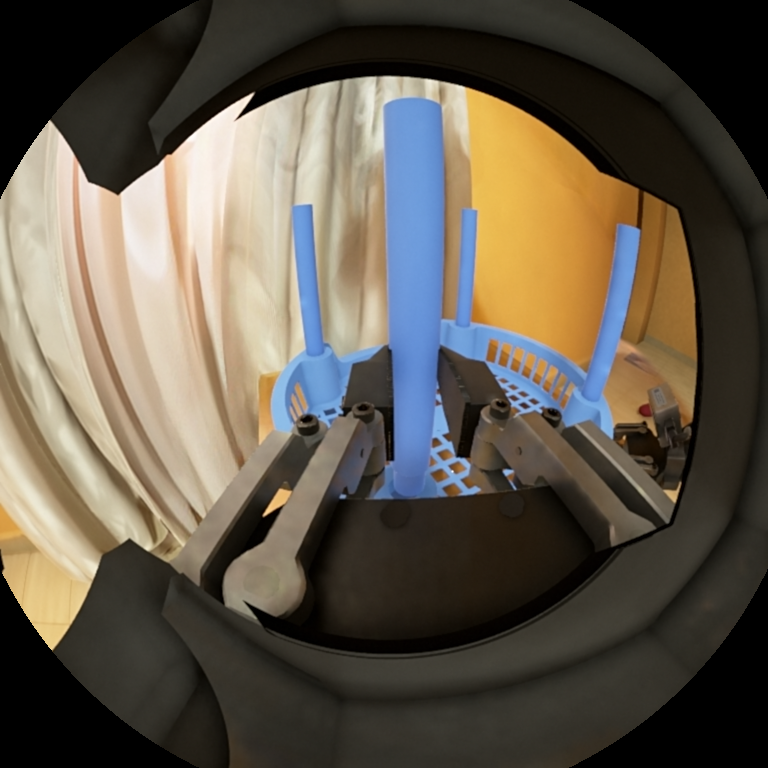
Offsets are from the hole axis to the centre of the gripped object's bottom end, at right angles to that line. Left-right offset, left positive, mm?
-3 mm

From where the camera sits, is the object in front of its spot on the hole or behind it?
behind

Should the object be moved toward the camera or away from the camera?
toward the camera

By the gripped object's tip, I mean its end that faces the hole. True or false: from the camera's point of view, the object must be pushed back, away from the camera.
False
